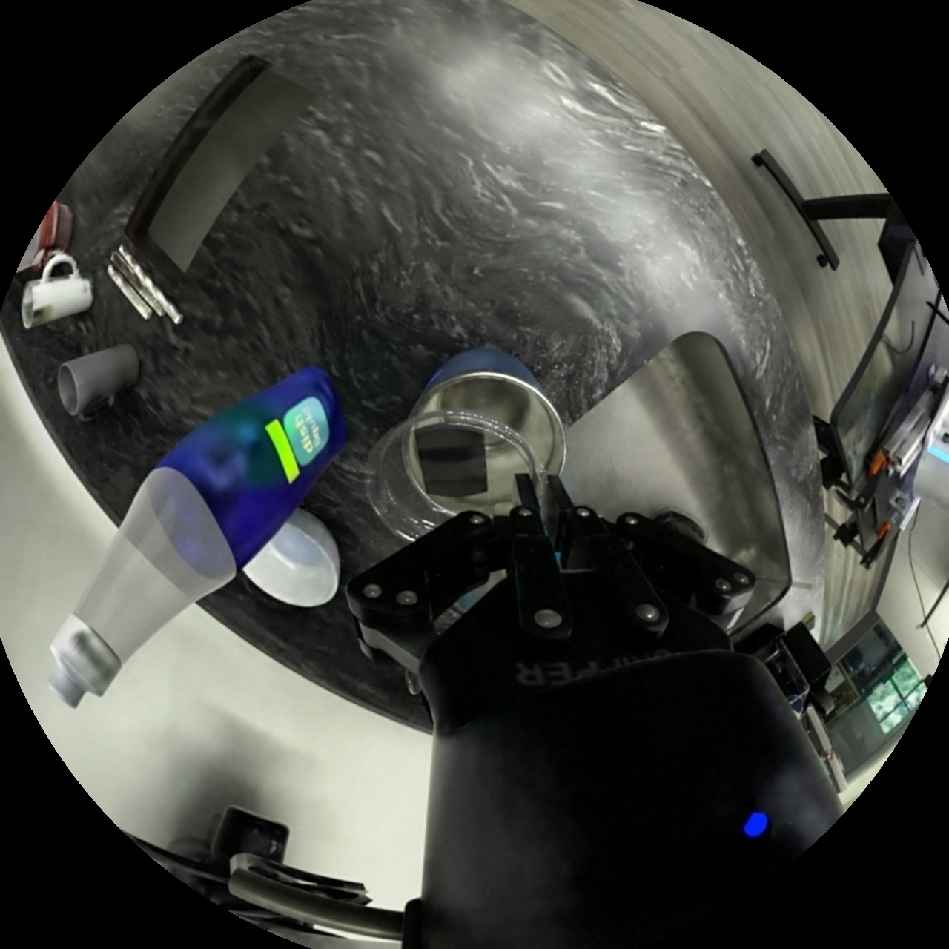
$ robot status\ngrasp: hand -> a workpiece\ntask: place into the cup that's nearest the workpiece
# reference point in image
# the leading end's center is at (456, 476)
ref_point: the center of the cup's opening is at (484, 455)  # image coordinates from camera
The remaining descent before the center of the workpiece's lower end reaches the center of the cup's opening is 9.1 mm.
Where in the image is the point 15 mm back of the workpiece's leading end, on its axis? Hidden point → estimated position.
(454, 495)
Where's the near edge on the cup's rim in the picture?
(489, 377)
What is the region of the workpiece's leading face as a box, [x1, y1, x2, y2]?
[381, 407, 534, 528]
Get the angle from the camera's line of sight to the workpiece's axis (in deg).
39°
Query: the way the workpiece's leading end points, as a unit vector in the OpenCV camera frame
[0.03, -0.62, 0.79]
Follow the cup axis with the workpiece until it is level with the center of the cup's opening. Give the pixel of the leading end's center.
(457, 468)
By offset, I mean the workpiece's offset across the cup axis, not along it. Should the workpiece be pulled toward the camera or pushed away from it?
pulled
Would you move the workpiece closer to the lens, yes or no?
Yes
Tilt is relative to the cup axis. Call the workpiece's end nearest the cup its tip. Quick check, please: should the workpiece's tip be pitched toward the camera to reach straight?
No
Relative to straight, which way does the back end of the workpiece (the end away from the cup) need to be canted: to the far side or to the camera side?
Camera side
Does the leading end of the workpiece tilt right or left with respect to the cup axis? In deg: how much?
0°
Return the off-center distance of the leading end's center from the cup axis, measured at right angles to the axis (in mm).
16.5 mm
